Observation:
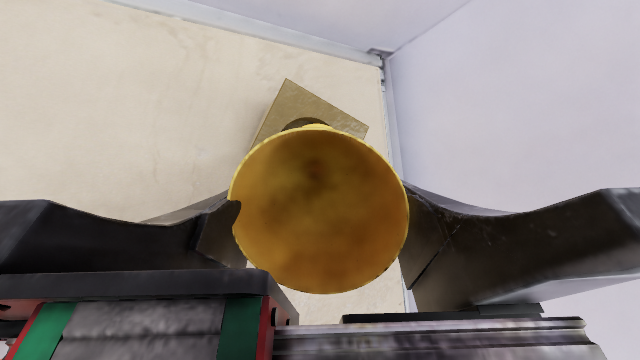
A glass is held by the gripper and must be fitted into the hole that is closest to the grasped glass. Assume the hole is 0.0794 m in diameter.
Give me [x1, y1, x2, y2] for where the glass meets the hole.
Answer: [230, 10, 520, 300]
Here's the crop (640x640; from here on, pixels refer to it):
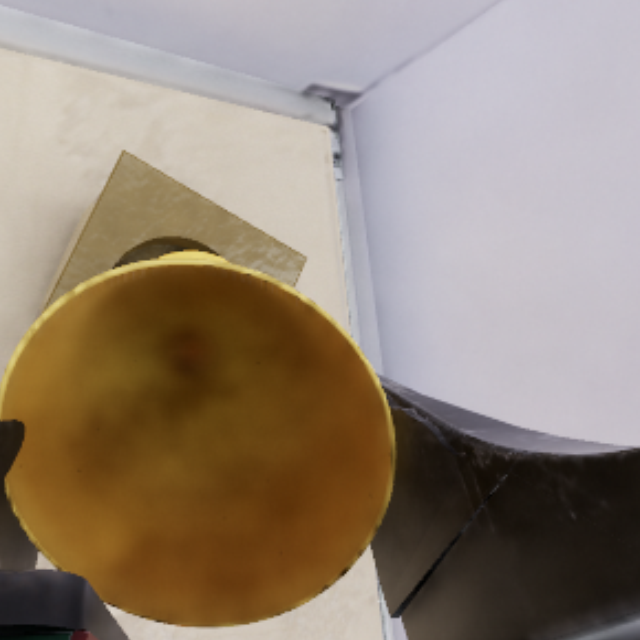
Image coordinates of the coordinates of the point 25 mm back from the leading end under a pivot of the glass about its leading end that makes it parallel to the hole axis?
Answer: (201, 325)
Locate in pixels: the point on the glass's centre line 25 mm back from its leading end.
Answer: (191, 335)
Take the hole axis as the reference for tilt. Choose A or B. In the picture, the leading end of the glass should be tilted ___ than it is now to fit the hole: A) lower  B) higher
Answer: A
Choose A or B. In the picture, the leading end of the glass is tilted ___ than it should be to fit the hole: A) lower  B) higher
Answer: B
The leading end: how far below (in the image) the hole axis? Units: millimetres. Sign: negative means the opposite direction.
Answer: 8.1
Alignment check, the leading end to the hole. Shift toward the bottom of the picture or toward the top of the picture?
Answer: up
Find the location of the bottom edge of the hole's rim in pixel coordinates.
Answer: (174, 385)
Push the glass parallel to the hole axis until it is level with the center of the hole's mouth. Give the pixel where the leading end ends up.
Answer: (185, 327)
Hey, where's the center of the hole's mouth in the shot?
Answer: (174, 311)
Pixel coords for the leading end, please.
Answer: (190, 326)
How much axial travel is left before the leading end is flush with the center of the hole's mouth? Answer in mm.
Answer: Can't tell exactly when looking along the axis: about 0 to 17 mm. A side view would help.
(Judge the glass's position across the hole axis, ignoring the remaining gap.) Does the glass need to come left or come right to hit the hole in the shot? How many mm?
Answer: Left, 6.0 mm
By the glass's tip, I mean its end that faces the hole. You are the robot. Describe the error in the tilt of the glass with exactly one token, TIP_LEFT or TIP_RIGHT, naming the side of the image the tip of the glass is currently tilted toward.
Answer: TIP_RIGHT
